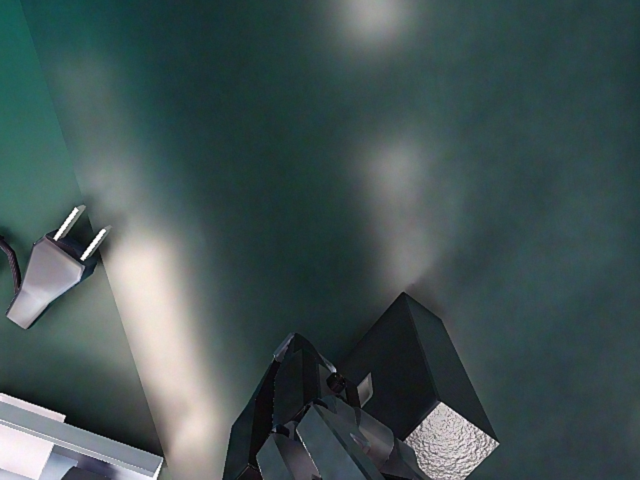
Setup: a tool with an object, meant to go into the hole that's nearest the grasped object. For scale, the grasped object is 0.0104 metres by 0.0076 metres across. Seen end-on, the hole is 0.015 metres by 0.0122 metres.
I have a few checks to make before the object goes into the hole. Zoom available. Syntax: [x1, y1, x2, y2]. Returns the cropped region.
[260, 310, 400, 450]
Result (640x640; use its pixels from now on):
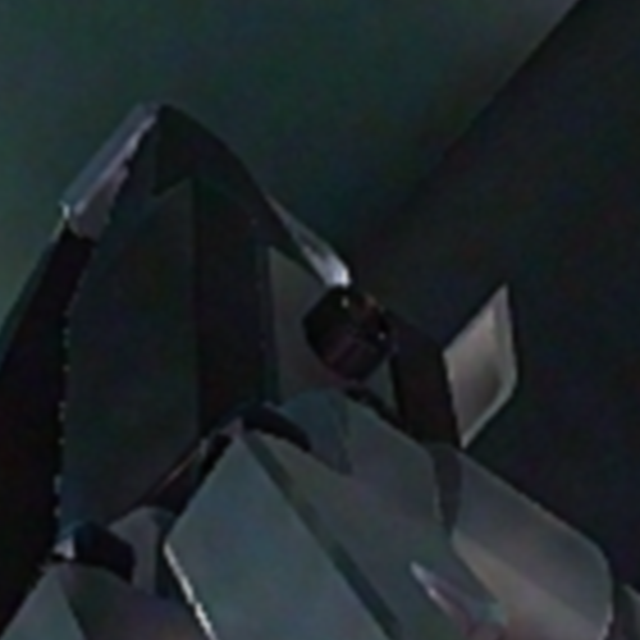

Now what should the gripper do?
Tilt the object's tail end 4° toward the bottom of the picture, pivoting on its leading end. Twist it 19° clockwise, as seen from its tail end. Shift the object 1.7 mm further from the camera. Then guide it straight in.

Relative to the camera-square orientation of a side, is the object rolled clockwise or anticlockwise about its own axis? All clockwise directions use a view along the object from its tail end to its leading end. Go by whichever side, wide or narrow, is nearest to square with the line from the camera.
clockwise

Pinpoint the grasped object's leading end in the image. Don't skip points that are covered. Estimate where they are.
(302, 318)

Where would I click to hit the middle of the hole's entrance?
(436, 416)

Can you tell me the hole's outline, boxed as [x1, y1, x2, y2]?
[376, 307, 502, 531]

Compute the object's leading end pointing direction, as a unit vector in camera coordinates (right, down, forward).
[0.76, 0.64, 0.10]

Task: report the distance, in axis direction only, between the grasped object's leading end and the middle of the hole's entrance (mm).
13.7 mm

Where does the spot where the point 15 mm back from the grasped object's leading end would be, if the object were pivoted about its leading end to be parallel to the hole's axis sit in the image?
(143, 207)

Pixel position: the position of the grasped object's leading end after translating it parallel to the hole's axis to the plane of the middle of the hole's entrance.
(444, 418)
